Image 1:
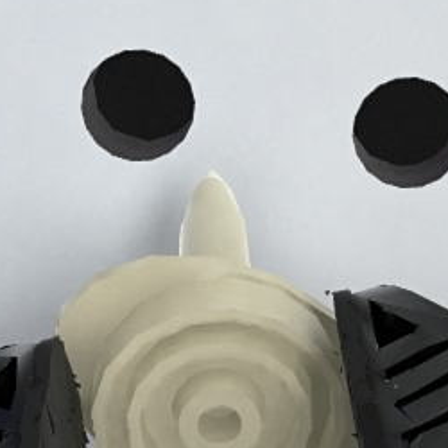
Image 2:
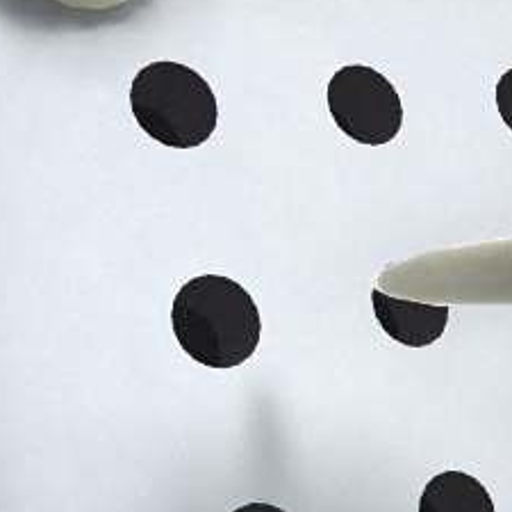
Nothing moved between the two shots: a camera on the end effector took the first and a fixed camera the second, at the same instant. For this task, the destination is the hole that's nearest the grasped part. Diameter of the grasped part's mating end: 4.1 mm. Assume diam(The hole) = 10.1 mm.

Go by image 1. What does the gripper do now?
Tilt the grasped part's back end 3° left and 15° toward the top of the picture, pivoting on its leading end. Shift the grasped part 7 mm left and 3 mm toward the top of the picture. Then slide it straight in.
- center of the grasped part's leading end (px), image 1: [211, 168]
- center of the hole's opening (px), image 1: [138, 105]
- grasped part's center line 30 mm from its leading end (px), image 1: [217, 357]
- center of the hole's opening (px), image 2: [216, 321]
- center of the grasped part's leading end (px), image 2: [362, 283]
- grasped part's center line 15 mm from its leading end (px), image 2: [469, 274]
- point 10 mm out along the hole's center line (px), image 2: [256, 293]
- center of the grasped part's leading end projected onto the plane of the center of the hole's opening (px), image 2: [283, 331]
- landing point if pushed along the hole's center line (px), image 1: [219, 133]

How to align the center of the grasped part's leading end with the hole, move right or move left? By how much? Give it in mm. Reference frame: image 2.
left, 8 mm

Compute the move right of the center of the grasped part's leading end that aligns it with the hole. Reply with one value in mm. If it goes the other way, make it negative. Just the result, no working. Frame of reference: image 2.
-8
